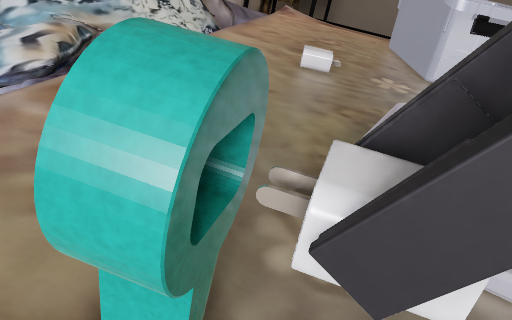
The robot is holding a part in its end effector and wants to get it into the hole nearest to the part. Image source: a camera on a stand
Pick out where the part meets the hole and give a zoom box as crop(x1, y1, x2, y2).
crop(140, 40, 390, 290)
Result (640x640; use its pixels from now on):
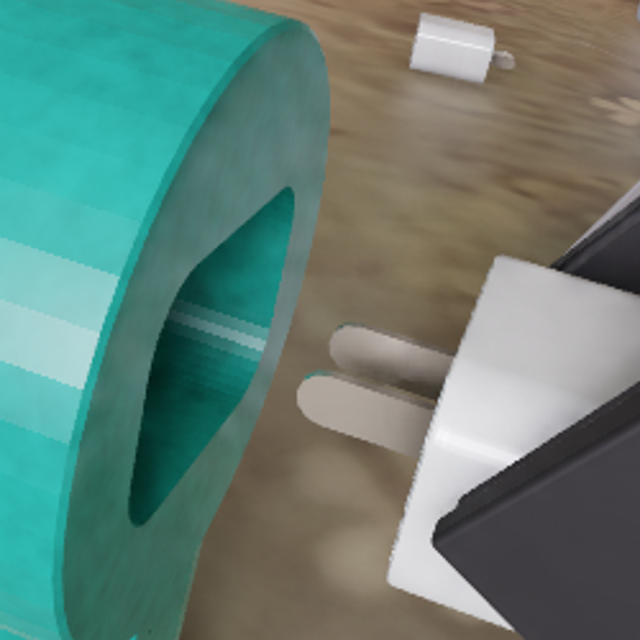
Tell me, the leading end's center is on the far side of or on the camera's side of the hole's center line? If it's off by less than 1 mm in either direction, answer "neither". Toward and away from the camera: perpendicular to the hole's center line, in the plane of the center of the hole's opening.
camera's side
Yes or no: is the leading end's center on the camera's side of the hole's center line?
yes
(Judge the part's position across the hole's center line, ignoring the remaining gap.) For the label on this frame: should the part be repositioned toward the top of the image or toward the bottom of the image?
Bottom
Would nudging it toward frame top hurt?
Yes
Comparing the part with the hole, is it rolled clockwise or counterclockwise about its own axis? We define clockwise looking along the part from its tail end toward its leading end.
counterclockwise
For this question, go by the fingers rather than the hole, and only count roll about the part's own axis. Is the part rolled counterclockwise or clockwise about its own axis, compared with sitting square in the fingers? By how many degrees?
1° clockwise
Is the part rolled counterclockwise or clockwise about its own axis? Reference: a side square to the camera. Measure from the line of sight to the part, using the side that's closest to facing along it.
counterclockwise
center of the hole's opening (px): (221, 344)
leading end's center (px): (315, 362)
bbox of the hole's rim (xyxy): [128, 189, 293, 526]
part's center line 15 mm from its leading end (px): (439, 404)
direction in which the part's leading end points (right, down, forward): [-0.93, -0.30, 0.19]
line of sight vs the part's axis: 81°
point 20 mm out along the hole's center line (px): (374, 397)
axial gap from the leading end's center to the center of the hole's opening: 12.7 mm
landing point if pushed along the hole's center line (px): (214, 329)
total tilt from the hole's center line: 0°
